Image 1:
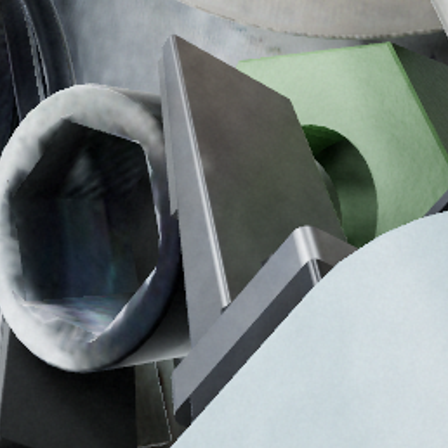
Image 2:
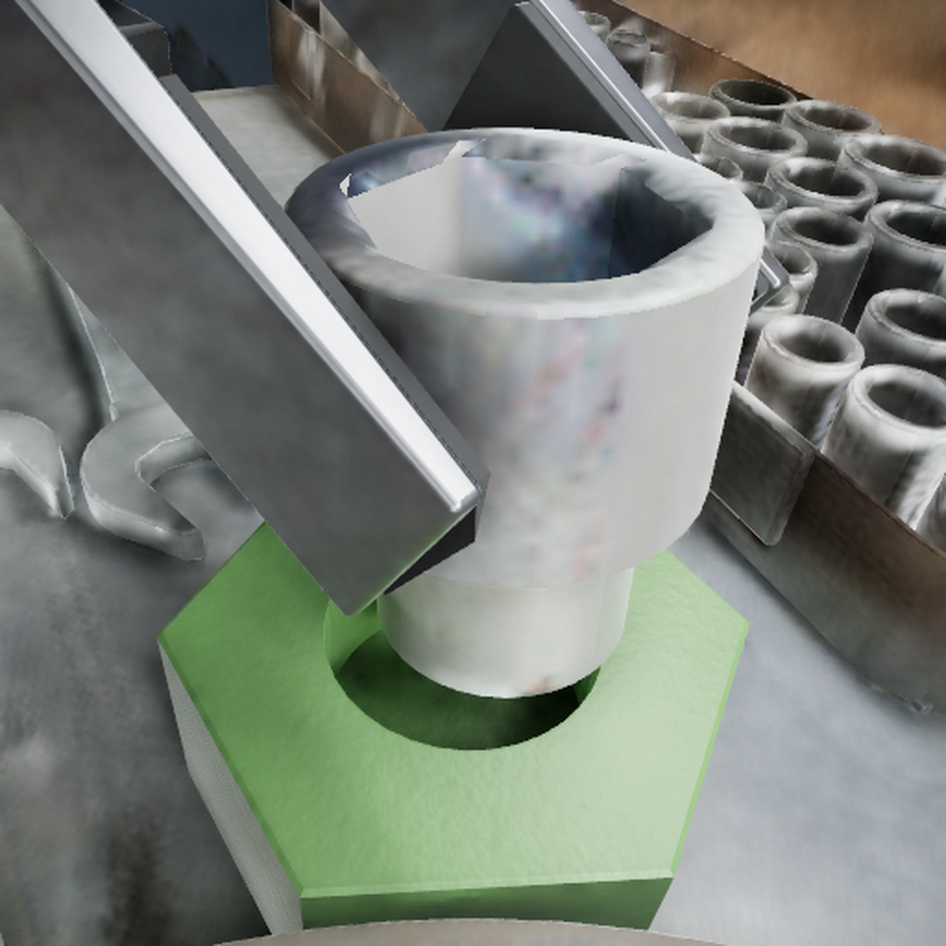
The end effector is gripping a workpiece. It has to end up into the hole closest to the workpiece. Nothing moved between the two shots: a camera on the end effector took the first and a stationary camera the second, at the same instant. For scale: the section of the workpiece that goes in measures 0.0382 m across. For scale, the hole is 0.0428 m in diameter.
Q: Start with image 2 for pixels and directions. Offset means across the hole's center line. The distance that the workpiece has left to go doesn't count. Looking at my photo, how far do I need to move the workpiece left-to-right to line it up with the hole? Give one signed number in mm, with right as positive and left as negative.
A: -5.1 mm
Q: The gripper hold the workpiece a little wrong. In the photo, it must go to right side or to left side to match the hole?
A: Left side
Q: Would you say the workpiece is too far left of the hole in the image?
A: No
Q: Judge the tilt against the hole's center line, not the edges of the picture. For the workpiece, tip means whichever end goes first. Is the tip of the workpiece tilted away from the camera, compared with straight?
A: No
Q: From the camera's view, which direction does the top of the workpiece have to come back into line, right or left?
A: Right
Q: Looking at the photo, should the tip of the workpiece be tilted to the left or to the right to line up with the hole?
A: To the left.
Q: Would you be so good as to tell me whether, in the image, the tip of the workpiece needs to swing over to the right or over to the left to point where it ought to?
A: It needs to swing 4° over to the left.
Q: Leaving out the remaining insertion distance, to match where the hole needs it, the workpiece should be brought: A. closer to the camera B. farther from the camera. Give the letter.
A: A
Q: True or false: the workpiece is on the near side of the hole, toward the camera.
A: False
